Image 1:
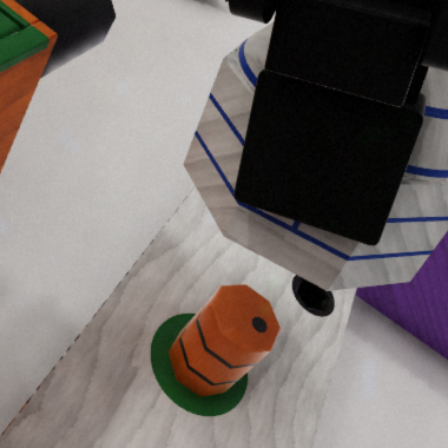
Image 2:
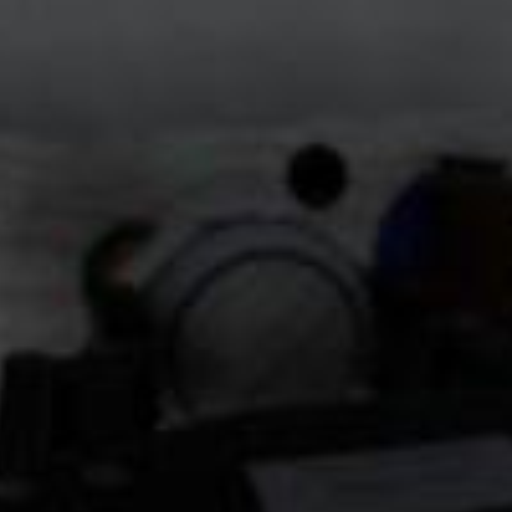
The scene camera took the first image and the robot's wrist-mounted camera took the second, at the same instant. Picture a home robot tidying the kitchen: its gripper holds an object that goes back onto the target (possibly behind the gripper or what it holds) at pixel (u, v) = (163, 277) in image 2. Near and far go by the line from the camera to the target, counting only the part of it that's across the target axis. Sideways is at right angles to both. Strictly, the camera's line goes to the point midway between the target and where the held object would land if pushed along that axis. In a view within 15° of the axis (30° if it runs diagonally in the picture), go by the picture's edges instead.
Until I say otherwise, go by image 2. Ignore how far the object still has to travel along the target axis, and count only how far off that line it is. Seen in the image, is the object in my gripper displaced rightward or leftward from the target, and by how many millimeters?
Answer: Rightward, 3.2 mm

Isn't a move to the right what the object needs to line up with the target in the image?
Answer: No

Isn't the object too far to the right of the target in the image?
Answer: Yes

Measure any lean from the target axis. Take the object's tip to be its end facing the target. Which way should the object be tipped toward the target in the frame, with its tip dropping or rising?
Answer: dropping

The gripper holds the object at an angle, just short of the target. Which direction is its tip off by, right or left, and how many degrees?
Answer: Right, 4.3 degrees

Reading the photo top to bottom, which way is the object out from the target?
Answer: Toward the bottom

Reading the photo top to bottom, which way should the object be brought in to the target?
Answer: Toward the top

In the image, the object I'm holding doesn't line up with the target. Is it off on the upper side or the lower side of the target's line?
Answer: lower
